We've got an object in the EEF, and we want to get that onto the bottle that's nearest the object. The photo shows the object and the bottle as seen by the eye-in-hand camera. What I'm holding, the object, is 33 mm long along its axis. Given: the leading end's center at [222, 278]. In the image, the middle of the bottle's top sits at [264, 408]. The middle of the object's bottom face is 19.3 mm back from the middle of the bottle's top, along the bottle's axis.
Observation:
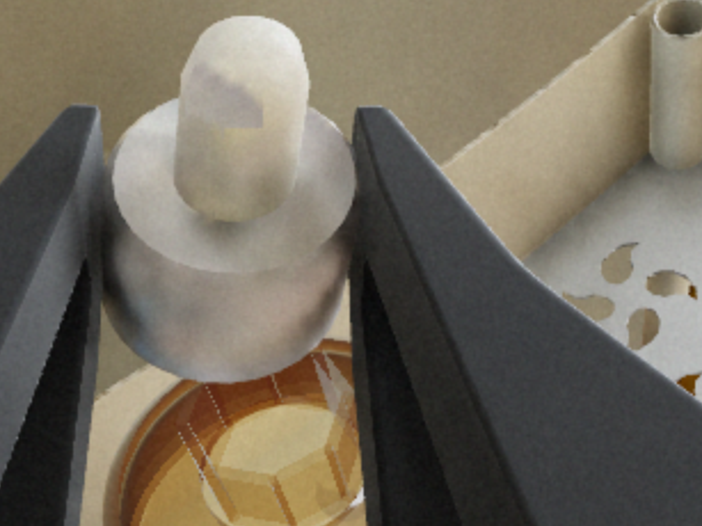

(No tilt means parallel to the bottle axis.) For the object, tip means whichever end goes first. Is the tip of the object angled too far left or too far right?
Too far left

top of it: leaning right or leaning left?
right

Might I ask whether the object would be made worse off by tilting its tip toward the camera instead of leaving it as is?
No

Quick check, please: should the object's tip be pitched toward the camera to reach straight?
Yes

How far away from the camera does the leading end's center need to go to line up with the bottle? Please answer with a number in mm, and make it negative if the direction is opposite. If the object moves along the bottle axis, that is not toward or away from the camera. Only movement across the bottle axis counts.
-4.0

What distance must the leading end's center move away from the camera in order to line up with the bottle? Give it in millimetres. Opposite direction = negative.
-4.0

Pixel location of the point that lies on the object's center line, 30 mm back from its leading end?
[221, 77]

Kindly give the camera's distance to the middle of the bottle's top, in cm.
13.2 cm

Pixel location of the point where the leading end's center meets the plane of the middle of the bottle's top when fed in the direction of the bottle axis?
[259, 379]
